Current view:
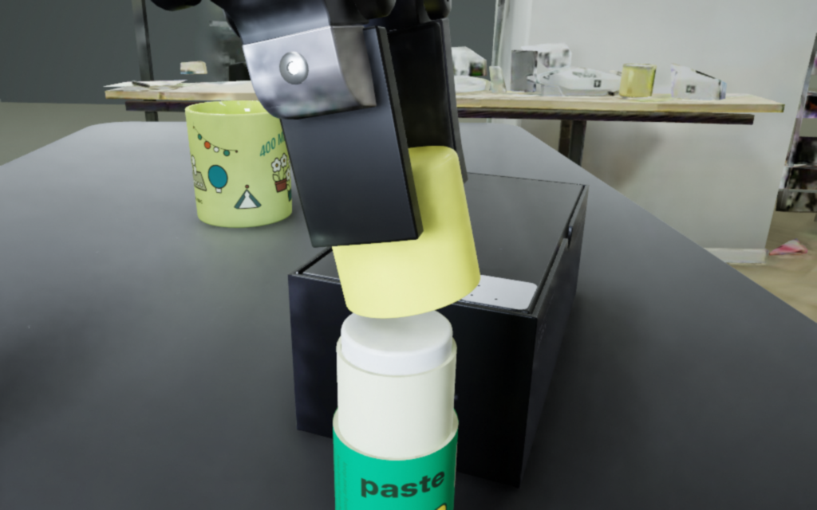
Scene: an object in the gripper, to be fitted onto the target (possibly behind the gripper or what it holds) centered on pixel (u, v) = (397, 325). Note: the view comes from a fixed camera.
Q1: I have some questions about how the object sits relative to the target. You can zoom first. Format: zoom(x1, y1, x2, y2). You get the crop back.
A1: zoom(320, 170, 540, 390)
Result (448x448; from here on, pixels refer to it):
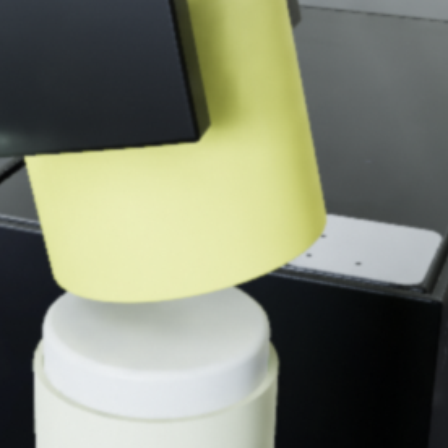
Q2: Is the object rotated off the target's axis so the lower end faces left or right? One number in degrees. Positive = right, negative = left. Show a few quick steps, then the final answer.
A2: Lower end at [189, 241]
10 mm back along its center line: [170, 157]
If it were straight, that would be at [191, 157]
The difference has a component of 20.2 px left
At about 9.24 px/mm, that's 20.2 / 9.24 = 2.2 mm
Its top leans asin(2.2 / 10) = 13° that way, so its lower end points right
Answer: 13
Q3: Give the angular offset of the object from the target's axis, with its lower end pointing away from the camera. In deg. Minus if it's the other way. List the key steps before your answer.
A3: If it were straight, the object would be seen about 66° from end-on
It's seen about 69° from end-on
Its top leans 69 - 66 = 3° away from the camera, so its lower end points toward the camera
Answer: -3
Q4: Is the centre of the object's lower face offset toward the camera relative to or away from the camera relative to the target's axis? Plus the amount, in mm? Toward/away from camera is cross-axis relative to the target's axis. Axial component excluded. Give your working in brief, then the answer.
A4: Lower end at [189, 241], target at [156, 316]
Gap along the axis ≈ 7.0 mm
Pushed straight on, it lands at [187, 298]
Its miss has a component of 19.3 px away from the camera
Scale that way ≈ 4.15 px/mm
Offset = 19.3 / 4.15 = 4.7 mm
Answer: Away, 4.7 mm
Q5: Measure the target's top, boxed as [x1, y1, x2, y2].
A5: [41, 267, 270, 375]
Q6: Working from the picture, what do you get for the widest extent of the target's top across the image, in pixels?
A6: 229 px
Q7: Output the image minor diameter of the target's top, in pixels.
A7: 107 px
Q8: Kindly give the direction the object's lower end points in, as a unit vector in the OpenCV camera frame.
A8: [0.20, 0.93, 0.30]
